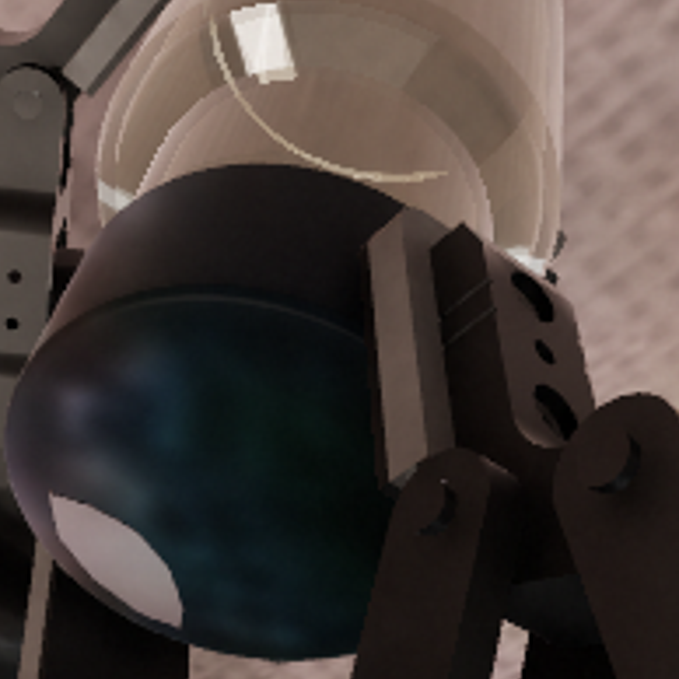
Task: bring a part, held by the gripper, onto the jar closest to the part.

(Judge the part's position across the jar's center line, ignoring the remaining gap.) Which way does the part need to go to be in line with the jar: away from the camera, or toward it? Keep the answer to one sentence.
It needs to go away from the camera.

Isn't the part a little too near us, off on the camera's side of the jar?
Yes

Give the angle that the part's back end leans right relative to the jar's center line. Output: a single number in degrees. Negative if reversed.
-0.4

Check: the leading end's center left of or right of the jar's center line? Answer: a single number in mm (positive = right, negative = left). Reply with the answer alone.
0.5

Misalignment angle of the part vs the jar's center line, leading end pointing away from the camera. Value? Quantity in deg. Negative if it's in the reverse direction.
-0.8

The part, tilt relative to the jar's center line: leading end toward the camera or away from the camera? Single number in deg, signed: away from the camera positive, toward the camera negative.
-0.8

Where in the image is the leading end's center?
[282, 359]

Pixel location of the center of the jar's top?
[287, 327]

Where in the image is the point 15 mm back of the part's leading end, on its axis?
[261, 429]

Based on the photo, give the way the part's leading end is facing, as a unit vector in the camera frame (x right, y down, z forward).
[0.19, -0.63, 0.75]

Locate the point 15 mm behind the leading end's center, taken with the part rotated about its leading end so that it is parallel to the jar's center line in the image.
[262, 428]

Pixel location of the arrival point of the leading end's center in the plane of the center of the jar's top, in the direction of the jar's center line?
[294, 315]
